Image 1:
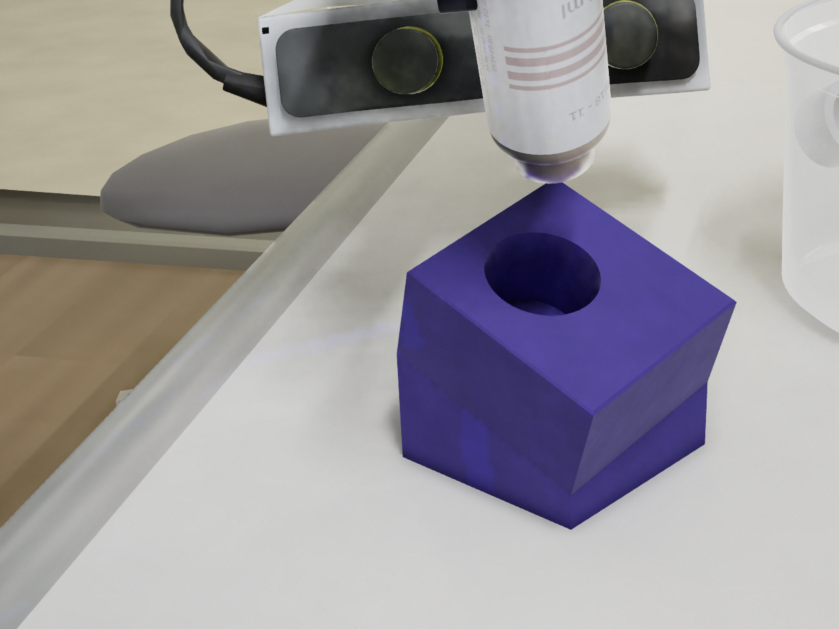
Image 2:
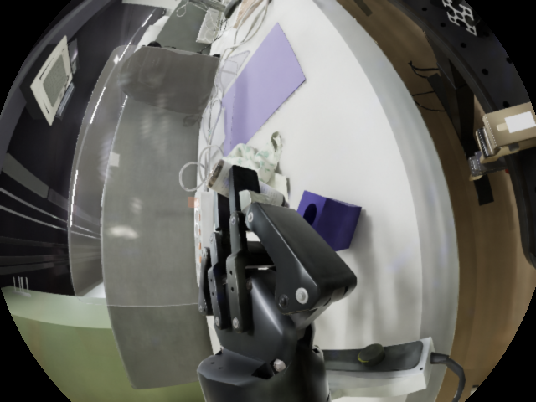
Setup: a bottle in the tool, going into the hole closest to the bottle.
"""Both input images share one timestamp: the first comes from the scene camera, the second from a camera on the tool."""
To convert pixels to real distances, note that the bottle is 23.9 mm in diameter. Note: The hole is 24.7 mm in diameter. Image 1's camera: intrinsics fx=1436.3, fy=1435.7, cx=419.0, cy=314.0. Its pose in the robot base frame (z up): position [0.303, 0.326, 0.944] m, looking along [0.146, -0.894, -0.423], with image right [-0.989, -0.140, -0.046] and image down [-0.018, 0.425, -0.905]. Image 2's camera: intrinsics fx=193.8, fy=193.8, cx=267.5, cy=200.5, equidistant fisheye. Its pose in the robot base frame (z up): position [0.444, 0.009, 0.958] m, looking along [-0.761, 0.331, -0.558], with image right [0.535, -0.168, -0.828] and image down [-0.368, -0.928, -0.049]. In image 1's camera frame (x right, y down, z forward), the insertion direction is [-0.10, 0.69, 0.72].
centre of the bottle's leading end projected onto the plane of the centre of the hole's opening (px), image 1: (532, 258)
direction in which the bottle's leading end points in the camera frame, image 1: [0.16, 0.67, 0.72]
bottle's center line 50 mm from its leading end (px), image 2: (234, 183)
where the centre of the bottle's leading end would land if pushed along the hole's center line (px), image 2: (310, 218)
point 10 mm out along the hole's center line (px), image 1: (550, 238)
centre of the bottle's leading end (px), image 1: (554, 156)
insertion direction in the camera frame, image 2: [0.92, 0.29, 0.26]
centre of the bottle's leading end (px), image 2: (283, 209)
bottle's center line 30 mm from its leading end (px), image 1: (538, 32)
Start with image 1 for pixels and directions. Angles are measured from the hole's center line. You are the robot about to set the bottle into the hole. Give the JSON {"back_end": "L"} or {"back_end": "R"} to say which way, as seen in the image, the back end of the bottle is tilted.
{"back_end": "L"}
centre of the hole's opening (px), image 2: (309, 215)
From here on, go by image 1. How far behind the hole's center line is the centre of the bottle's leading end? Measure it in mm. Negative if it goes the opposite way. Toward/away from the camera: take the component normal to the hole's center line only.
4
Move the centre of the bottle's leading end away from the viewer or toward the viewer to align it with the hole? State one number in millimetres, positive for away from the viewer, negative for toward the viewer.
-4
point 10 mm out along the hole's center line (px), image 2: (300, 212)
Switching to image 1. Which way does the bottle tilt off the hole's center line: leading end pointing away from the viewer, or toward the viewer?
away
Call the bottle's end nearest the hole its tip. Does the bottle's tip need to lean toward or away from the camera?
It needs to lean toward the camera.
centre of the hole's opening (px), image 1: (542, 272)
